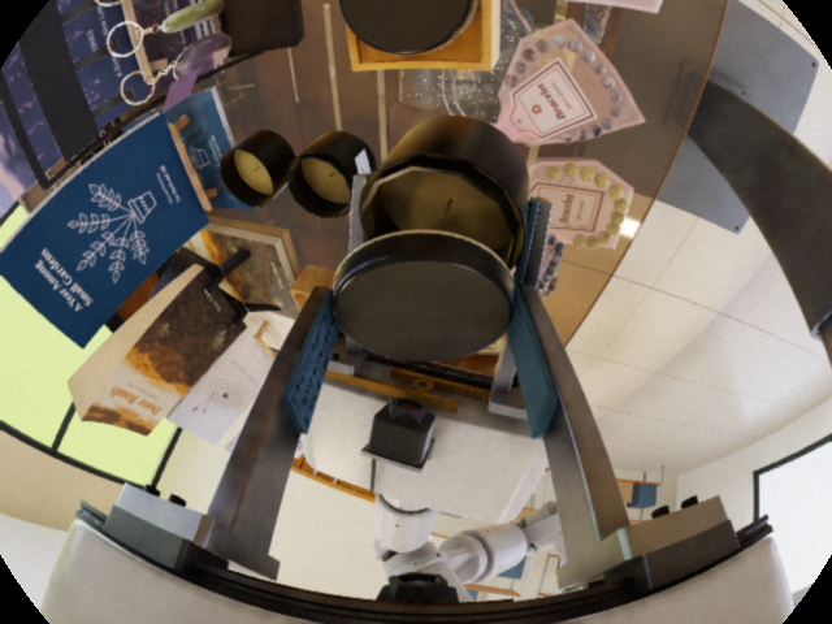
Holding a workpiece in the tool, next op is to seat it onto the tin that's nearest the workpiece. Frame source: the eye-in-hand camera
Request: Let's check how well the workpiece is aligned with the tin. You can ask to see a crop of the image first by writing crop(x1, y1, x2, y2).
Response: crop(280, 90, 590, 400)
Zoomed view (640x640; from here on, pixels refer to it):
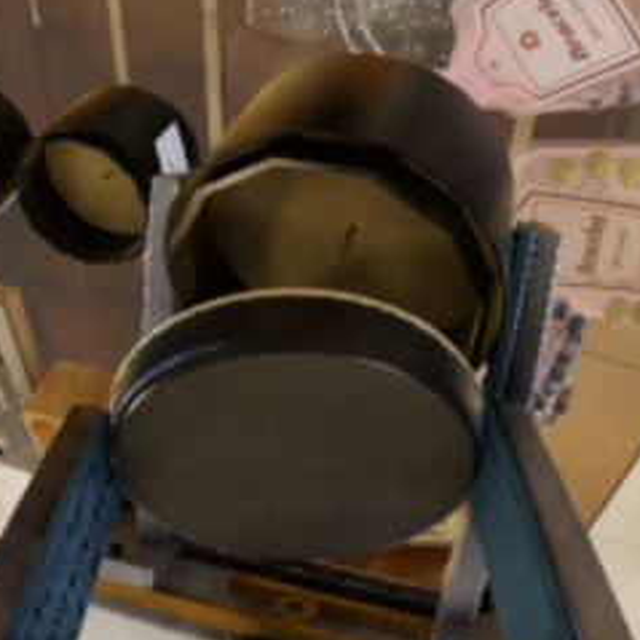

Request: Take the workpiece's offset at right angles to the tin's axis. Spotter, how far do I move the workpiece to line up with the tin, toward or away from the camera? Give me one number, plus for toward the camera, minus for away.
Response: +16.9 mm

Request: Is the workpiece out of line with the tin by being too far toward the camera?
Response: No

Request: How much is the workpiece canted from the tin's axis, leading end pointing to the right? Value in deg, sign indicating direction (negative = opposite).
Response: -14.9

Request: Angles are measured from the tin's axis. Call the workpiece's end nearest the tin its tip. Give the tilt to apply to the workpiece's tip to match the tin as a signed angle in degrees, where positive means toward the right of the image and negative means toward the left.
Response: +14.9°
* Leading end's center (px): [296, 430]
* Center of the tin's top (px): [319, 308]
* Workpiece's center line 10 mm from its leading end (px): [295, 475]
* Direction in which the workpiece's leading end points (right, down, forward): [0.03, -0.81, 0.58]
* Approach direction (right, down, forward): [0.29, -0.77, 0.57]
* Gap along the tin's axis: 13.9 mm
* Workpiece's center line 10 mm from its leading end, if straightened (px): [280, 473]
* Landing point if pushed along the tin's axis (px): [316, 376]
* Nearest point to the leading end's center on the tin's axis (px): [297, 362]
